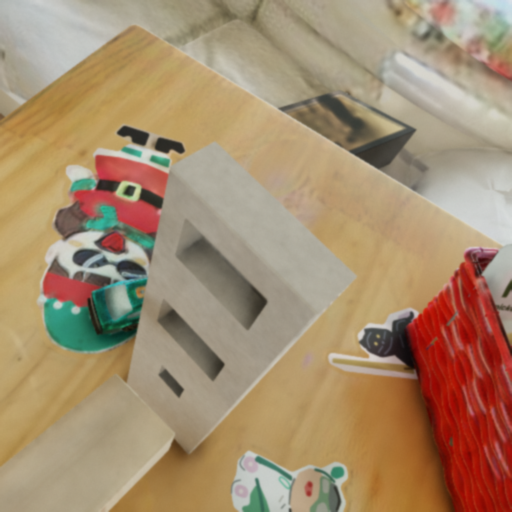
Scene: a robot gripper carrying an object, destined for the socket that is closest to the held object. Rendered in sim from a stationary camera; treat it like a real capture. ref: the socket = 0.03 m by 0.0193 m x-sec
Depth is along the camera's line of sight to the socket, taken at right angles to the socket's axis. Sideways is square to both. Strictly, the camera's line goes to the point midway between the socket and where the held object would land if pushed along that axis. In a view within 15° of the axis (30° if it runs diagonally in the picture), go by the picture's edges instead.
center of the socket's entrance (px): [188, 341]
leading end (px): [143, 411]
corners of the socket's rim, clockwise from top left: [163, 297], [225, 364], [213, 382], [156, 320]
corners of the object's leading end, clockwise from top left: [115, 372], [176, 433], [169, 449], [113, 391]
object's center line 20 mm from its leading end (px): [88, 461]
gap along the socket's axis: 27.5 mm
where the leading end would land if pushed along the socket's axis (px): [209, 353]
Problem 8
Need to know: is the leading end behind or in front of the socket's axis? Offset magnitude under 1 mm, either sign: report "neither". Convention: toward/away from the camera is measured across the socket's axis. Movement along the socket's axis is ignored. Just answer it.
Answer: in front
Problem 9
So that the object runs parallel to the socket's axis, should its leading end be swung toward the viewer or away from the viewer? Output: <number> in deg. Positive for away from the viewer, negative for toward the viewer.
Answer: -5
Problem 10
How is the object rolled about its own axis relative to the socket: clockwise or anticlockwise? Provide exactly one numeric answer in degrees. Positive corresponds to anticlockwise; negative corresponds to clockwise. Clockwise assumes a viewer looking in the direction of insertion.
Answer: +5
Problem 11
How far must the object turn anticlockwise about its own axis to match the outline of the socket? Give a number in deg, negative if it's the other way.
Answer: -5
